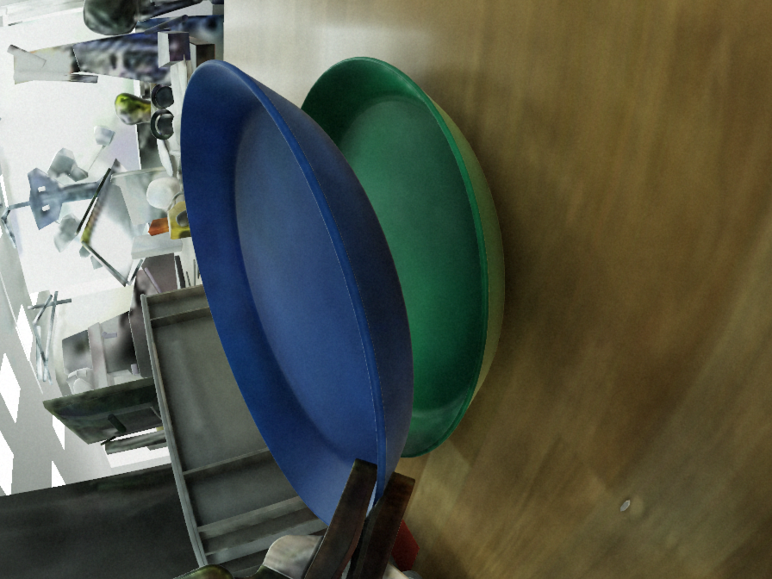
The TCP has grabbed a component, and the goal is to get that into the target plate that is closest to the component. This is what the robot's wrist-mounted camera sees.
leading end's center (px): (302, 292)
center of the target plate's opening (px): (349, 262)
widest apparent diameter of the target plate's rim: 397 px
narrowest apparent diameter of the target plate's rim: 187 px
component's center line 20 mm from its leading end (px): (255, 307)
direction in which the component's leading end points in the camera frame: [0.89, -0.32, 0.33]
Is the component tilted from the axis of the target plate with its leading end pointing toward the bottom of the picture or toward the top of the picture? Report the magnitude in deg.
up, 7°
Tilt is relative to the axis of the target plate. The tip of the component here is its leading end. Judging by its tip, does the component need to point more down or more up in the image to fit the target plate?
down
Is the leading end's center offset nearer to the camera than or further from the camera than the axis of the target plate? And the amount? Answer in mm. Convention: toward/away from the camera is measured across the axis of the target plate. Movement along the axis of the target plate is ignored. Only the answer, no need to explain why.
nearer, 19.2 mm
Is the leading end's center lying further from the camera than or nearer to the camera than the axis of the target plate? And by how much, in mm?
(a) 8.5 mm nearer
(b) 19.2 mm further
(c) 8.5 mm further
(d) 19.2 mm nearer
d
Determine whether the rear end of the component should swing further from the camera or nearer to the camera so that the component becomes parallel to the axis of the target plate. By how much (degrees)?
further, 1°
